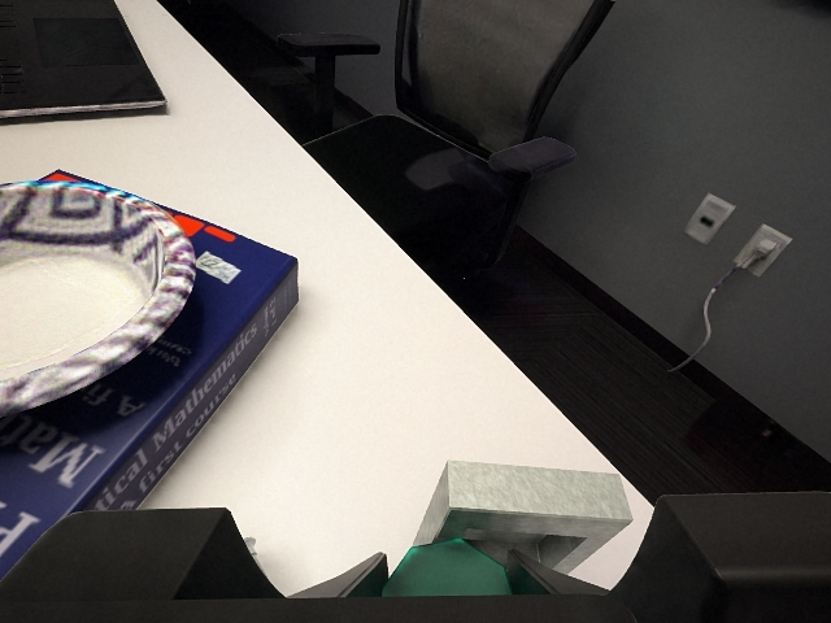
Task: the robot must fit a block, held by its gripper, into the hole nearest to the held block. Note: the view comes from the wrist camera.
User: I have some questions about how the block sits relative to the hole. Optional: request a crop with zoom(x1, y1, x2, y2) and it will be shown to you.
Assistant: zoom(240, 203, 660, 623)
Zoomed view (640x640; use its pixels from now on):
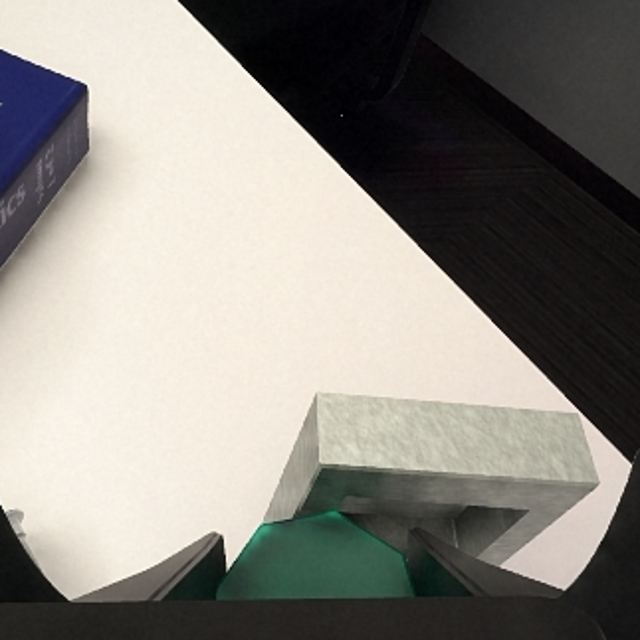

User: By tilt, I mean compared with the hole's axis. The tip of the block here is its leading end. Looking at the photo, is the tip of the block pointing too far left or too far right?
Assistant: It's pointing too far left.

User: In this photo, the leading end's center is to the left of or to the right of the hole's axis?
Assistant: left

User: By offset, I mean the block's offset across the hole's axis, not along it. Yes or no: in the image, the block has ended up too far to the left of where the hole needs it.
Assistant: Yes

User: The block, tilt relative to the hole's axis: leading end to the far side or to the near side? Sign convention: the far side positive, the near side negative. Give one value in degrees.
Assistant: 6

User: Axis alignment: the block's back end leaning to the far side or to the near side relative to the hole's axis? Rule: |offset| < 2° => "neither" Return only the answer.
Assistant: near side

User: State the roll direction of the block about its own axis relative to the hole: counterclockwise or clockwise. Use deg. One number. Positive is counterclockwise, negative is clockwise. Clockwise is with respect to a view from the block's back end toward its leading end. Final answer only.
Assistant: 13

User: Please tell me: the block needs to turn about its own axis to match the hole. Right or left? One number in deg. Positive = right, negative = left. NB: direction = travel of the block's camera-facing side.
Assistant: 13
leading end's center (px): (303, 558)
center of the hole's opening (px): (410, 536)
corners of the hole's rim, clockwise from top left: (345, 496), (532, 508), (462, 569), (306, 560)
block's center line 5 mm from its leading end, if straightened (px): (304, 584)
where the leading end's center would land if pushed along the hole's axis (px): (303, 539)
